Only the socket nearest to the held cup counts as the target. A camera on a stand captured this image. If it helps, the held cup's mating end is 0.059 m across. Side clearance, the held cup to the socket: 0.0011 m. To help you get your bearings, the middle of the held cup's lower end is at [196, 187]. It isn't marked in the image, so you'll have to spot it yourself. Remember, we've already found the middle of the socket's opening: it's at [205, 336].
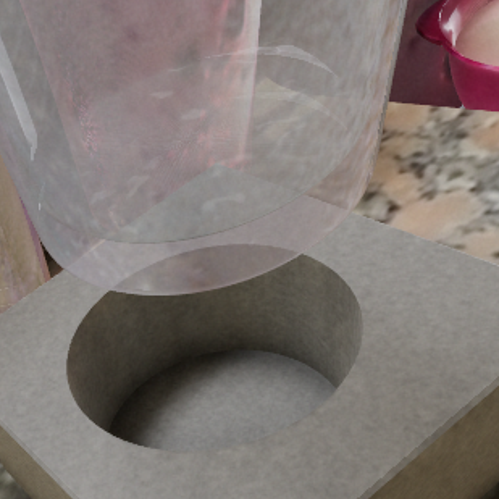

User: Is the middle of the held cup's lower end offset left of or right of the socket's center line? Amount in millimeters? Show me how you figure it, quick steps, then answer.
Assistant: Leading end at [196, 187], socket at [205, 336]
Gap along the axis ≈ 32.6 mm
Pushed straight in, it lands at [217, 335]
Its miss has a component of 12.5 px right
Scale that way ≈ 4.89 px/mm
Offset = 12.5 / 4.89 = 2.6 mm
So: right, 2.6 mm
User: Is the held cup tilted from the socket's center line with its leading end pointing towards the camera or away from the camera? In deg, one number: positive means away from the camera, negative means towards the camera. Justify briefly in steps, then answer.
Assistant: If it were straight, the held cup would be seen about 61° from end-on
It's seen about 57° from end-on
Its upper end leans 61 - 57 = 4° towards the camera, so its leading end points away from the camera
So: 4
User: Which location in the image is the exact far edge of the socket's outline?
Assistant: [192, 250]
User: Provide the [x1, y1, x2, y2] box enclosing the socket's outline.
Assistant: [67, 244, 361, 450]
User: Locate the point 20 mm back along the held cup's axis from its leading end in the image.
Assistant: [179, 56]
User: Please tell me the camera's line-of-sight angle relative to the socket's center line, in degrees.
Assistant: 49°
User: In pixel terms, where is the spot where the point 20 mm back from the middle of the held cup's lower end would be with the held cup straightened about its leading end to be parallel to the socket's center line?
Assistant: [177, 53]
